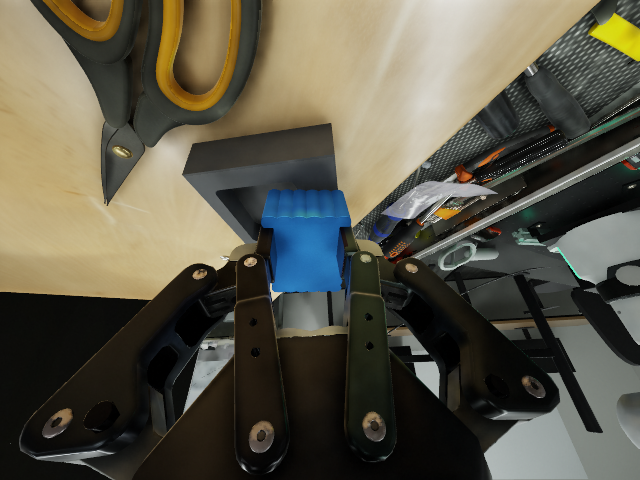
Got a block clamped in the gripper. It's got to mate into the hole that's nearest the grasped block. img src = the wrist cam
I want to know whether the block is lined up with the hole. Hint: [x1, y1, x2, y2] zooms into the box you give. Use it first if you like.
[170, 50, 500, 380]
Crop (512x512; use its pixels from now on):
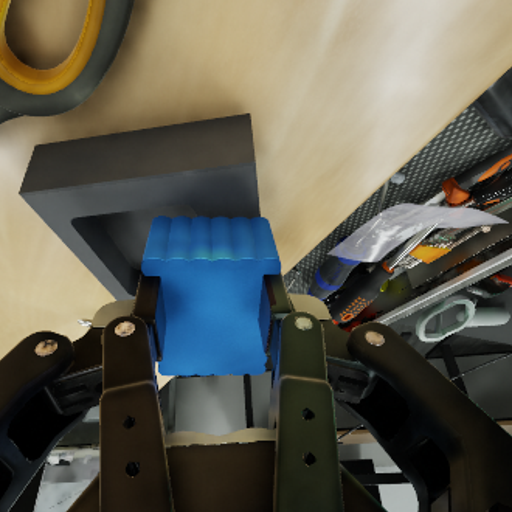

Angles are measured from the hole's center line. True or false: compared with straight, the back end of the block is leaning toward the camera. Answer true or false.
true

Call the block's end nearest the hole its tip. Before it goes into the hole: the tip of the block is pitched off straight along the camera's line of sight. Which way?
Away from the lens

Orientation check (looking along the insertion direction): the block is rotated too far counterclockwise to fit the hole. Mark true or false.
False

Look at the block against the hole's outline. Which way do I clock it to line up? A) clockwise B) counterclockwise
B

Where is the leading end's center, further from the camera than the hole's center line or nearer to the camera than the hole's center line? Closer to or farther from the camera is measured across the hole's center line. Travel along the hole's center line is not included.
Nearer

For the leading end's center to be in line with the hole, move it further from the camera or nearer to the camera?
Further

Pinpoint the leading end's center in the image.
[212, 279]

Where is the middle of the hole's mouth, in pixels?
[156, 260]

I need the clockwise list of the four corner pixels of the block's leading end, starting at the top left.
[150, 215], [271, 215], [257, 327], [165, 330]

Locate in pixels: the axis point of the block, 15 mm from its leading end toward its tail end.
[213, 302]

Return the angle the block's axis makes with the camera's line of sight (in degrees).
39

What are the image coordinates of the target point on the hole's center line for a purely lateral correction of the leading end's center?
[155, 285]

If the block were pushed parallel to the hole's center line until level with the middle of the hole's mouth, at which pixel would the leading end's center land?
[211, 254]
